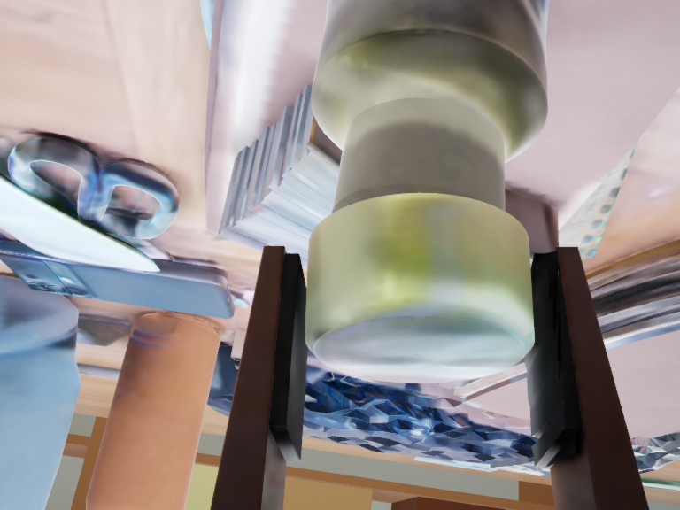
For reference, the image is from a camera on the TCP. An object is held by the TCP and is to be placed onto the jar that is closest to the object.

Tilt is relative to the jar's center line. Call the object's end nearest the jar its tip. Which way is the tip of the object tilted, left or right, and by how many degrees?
Left, 5 degrees
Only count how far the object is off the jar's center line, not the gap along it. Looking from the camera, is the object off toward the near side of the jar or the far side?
Near side
